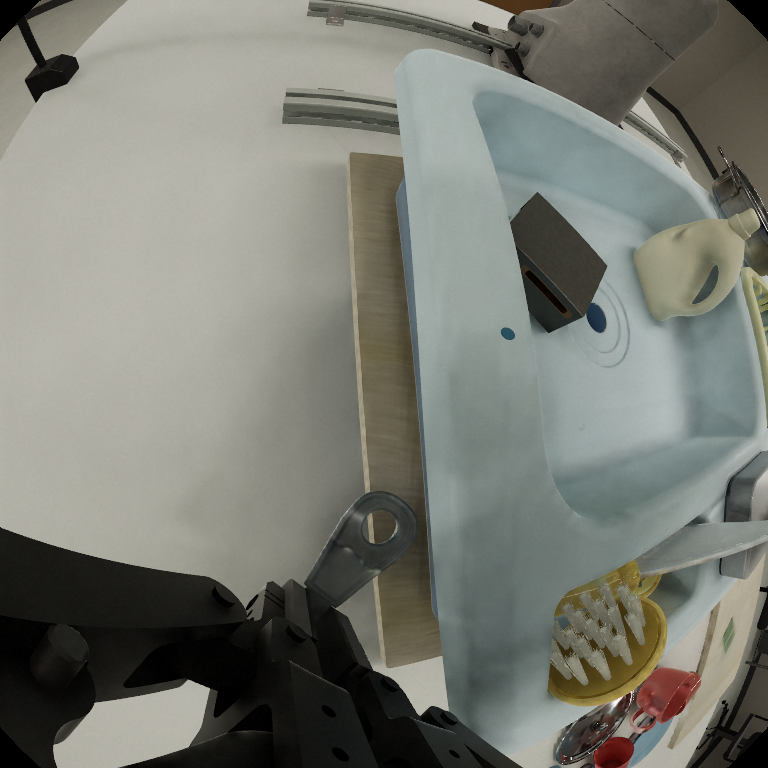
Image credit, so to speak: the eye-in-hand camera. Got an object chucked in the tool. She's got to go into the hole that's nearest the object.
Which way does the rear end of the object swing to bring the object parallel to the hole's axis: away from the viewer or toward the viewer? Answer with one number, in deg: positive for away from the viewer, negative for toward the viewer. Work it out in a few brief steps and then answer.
If it were straight, the object would be seen about 86° from end-on
It's seen about 81° from end-on
Its rear end leans 86 - 81 = 5° toward the viewer, so its leading end points away from the viewer
So: 5
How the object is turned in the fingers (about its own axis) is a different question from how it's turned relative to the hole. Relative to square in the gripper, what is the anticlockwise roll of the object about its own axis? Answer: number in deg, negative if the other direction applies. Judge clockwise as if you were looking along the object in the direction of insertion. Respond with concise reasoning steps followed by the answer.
Across its leading end, its midline runs from (387, 487) to (418, 512)
Square in the fingers, that would run from (388, 487) to (416, 512)
So it's rolled about 10° anticlockwise
So: 10
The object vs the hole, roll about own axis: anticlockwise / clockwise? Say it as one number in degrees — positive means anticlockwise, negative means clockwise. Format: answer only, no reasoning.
9
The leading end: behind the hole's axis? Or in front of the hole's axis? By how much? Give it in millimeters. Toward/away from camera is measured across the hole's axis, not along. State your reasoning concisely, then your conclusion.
Leading end at (402, 500), hole at (546, 292)
Gap along the axis ≈ 106.0 mm
Pushed straight in, it lands at (542, 302)
Its miss has a component of 11.4 px away from the viewer
Scale that way ≈ 1.49 px/mm
Offset = 11.4 / 1.49 = 7.7 mm
So: Behind, 7.7 mm
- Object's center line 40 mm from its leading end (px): (328, 588)
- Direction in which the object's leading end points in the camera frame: [0.62, -0.69, 0.36]
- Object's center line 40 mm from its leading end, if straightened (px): (330, 587)
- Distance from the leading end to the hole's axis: 7.7 mm
